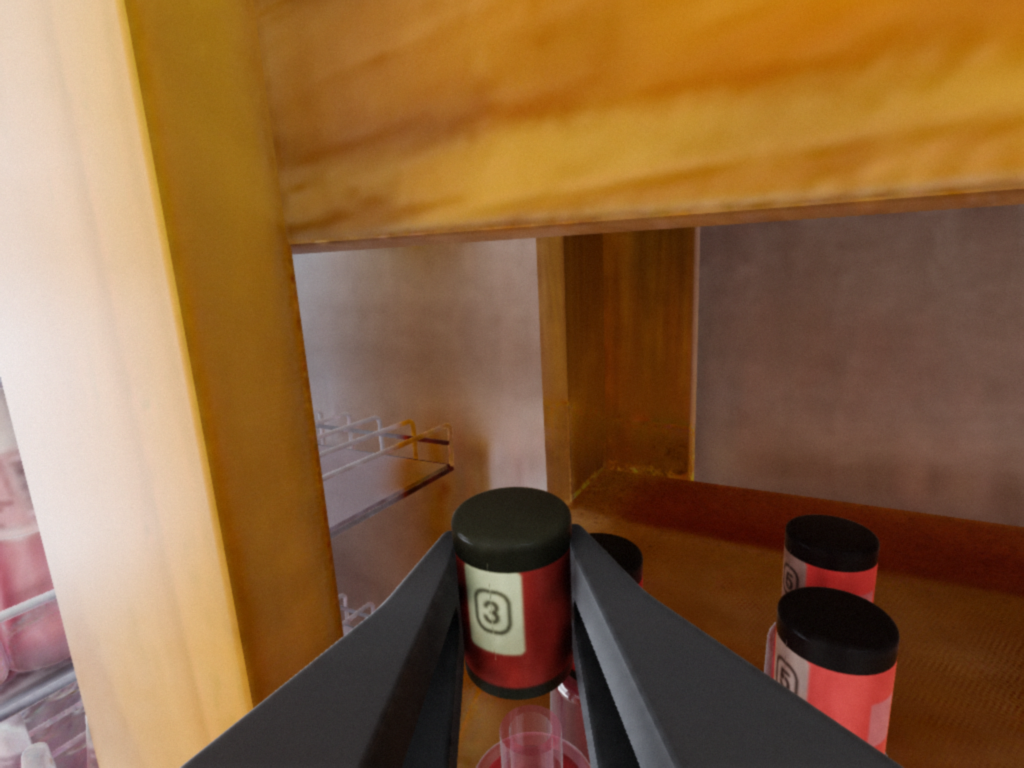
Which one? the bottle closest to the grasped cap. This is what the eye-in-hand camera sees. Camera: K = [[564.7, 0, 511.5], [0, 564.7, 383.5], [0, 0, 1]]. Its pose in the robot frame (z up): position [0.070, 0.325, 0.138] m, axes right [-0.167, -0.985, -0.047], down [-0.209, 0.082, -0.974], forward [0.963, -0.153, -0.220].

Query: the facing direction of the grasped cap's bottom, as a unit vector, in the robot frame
[0.05, -0.02, -1.00]
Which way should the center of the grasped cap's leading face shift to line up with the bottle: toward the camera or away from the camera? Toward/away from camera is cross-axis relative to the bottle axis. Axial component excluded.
Away
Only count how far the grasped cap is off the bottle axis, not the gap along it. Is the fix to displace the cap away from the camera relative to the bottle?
Yes
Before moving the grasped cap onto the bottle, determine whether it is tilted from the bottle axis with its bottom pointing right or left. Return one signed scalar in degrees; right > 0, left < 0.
0
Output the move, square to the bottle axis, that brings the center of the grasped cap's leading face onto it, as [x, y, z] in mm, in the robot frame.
[1.3, -1.7, 0.0]
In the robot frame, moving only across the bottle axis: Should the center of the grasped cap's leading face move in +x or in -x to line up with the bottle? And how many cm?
+x, 0.13 cm
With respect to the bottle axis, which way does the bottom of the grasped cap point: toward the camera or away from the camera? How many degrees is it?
Away, 3°
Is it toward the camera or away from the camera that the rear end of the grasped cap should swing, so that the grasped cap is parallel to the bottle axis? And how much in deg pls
Away, 3°
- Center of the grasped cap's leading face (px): (519, 655)
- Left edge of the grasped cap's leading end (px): (464, 658)
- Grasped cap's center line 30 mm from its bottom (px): (511, 520)
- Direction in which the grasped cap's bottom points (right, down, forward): [0.05, 0.96, 0.27]
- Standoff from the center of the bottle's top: 1.89 cm
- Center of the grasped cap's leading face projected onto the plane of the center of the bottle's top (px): (523, 735)
